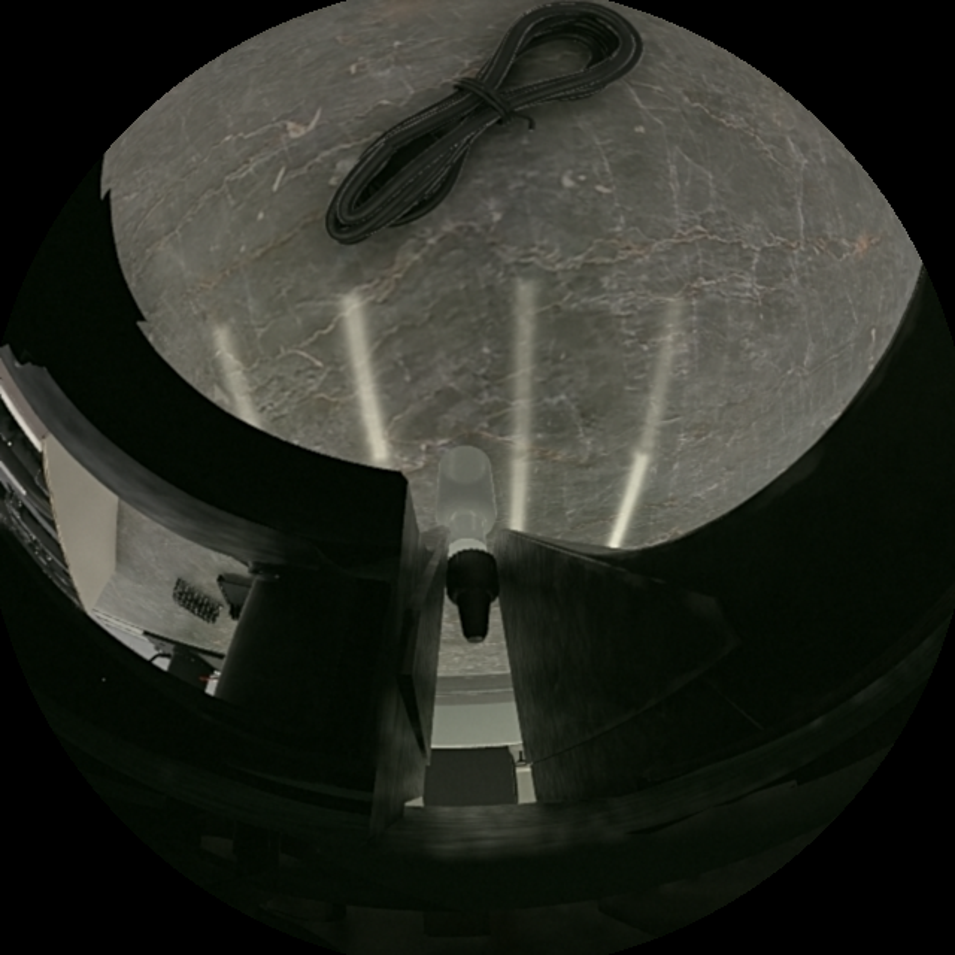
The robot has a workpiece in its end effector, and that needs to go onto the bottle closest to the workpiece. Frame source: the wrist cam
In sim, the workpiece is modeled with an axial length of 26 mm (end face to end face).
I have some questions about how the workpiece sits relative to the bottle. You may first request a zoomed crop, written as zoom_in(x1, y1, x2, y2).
zoom_in(360, 520, 510, 670)
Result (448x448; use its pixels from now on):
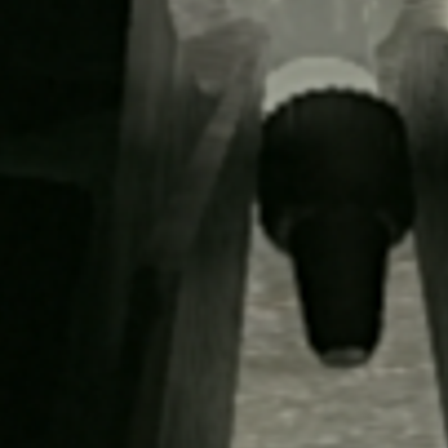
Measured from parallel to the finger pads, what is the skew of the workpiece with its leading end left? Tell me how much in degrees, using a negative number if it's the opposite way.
0.9
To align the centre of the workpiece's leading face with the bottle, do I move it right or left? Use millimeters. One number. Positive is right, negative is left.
-1
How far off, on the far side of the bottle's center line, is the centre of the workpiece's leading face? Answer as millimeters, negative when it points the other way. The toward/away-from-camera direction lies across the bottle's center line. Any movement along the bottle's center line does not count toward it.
4
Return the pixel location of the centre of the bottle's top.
(319, 95)
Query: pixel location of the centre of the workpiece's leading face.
(332, 132)
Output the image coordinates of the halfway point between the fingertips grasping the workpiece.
(335, 1)
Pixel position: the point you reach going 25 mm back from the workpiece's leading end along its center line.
(345, 354)
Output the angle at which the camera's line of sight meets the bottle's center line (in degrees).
50.4°
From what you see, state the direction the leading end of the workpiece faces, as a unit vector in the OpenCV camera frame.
[-0.05, -0.62, 0.78]
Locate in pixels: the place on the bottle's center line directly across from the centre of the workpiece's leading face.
(319, 106)
